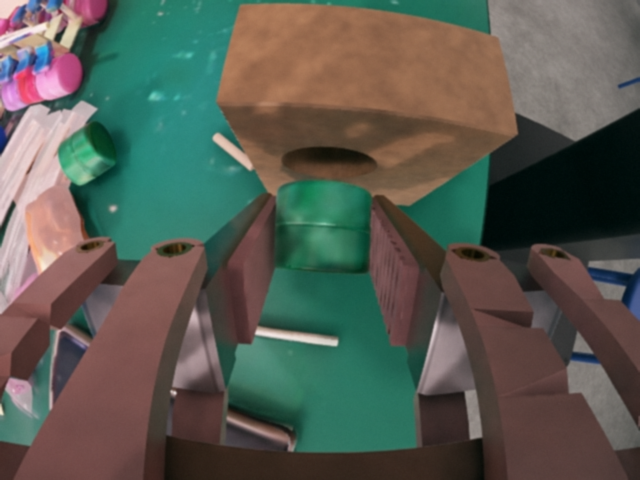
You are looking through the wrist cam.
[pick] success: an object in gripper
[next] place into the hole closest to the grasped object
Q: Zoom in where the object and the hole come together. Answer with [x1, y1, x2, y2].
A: [230, 120, 430, 320]
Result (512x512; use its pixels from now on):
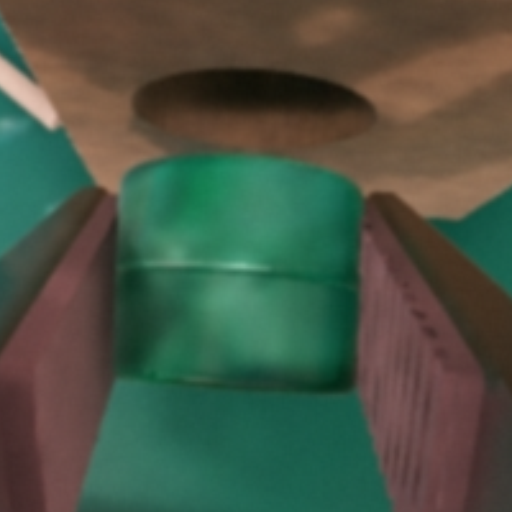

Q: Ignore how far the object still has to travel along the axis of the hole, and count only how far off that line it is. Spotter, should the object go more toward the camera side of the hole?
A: No

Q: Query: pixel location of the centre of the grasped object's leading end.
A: (242, 183)

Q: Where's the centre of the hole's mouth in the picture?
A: (254, 113)

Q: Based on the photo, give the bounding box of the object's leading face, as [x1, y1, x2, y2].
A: [122, 150, 363, 207]

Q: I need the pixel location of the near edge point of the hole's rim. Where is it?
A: (257, 67)

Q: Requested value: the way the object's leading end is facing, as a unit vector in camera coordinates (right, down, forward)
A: [0.07, -0.99, 0.08]

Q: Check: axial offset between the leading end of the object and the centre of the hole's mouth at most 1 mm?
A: no

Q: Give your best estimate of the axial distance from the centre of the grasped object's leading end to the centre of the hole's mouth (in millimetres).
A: 10.6 mm

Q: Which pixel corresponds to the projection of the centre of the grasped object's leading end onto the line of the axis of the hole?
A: (249, 188)

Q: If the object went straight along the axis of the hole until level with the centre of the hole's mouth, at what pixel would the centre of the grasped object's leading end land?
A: (247, 106)

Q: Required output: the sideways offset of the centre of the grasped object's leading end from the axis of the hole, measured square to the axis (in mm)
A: 3.0 mm
